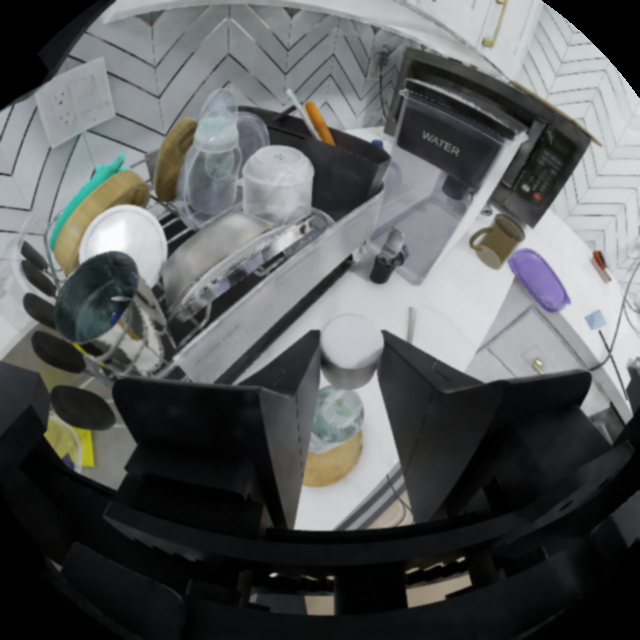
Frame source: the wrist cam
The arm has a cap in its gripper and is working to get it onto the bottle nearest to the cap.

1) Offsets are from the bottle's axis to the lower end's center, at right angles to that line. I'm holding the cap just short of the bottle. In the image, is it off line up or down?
up

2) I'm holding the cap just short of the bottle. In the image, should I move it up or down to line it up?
down

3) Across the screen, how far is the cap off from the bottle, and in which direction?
6.4 mm to the left

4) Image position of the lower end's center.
(348, 363)

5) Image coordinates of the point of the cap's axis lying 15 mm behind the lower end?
(350, 347)

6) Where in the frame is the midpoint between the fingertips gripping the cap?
(343, 342)

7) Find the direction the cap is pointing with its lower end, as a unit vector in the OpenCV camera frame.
[0.03, 0.54, 0.84]

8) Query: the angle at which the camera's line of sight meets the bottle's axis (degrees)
18

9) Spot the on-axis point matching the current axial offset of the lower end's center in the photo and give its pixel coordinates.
(364, 384)

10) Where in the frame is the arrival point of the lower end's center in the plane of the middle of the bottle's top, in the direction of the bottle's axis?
(334, 387)

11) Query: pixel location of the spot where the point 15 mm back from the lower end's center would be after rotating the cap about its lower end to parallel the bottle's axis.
(357, 348)
